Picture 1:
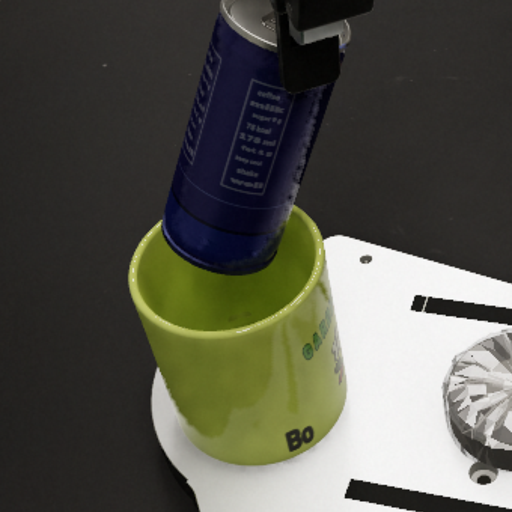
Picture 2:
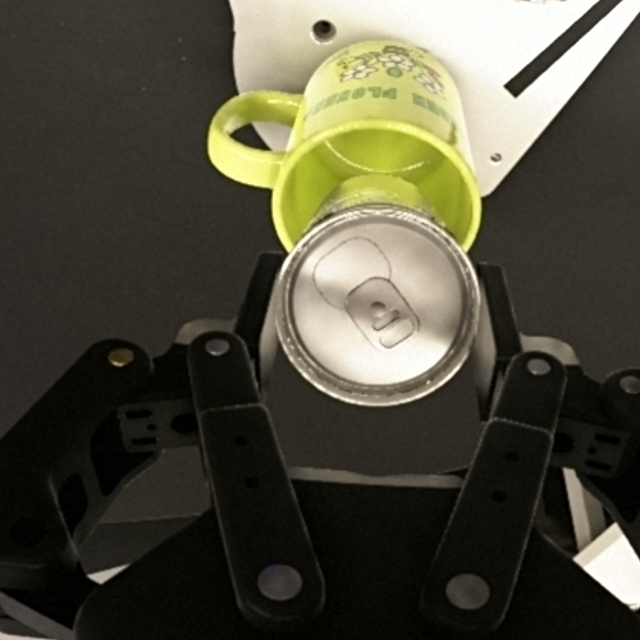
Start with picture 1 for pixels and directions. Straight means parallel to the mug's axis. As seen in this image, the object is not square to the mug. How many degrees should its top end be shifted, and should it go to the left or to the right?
26 degrees, to the left

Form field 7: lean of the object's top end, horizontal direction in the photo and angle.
Right, 26°

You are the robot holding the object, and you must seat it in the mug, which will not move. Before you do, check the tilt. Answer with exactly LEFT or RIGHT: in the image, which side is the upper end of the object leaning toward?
RIGHT

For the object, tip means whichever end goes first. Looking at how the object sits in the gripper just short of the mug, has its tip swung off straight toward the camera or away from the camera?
Its tip has swung 4° toward the camera.

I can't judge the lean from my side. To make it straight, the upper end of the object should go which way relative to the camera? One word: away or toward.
toward

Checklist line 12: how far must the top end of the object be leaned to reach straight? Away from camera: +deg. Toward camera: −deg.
-4°
